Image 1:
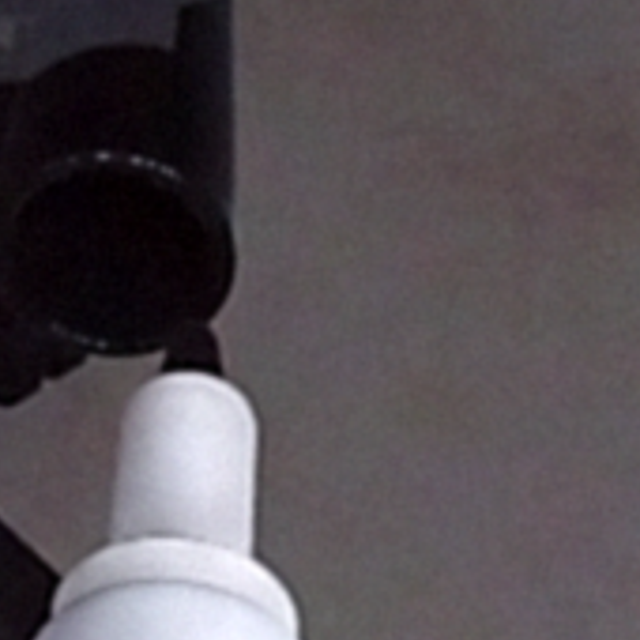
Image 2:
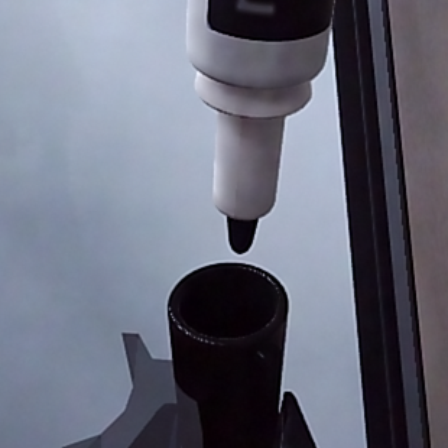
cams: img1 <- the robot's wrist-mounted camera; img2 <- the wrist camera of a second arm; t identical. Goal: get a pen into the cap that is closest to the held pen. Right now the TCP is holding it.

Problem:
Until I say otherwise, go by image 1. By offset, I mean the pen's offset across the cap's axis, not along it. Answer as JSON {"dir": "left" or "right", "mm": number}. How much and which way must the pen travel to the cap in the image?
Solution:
{"dir": "left", "mm": 5.1}

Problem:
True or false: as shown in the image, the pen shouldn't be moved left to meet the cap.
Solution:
False

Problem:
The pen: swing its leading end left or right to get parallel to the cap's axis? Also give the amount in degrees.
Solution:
0°

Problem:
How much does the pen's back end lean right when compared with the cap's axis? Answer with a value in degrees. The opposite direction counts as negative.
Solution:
0

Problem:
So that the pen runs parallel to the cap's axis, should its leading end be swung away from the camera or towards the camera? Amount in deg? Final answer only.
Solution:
3° away

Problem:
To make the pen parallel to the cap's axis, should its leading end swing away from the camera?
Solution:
yes

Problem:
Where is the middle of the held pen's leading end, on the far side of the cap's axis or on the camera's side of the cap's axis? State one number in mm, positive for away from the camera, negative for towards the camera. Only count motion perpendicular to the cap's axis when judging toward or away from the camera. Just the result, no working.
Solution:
1.7
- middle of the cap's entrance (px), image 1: (110,260)
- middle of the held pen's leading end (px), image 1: (195,326)
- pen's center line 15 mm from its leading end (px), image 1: (182,515)
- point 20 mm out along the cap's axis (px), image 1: (87,497)
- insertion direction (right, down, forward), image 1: [-0.01, -0.78, 0.63]
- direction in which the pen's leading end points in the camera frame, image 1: [0.00, -0.81, 0.58]
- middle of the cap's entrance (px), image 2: (228,300)
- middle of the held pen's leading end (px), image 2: (239,252)
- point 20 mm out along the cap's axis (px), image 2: (229,159)
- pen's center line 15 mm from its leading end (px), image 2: (248,148)
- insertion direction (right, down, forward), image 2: [-0.06, 0.86, 0.50]
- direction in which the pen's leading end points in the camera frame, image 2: [-0.11, 0.86, 0.50]
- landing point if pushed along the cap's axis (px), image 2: (239,271)
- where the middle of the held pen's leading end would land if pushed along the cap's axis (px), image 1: (197,293)

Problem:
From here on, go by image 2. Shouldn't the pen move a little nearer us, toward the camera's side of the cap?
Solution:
Yes

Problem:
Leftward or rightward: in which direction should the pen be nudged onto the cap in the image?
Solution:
Leftward
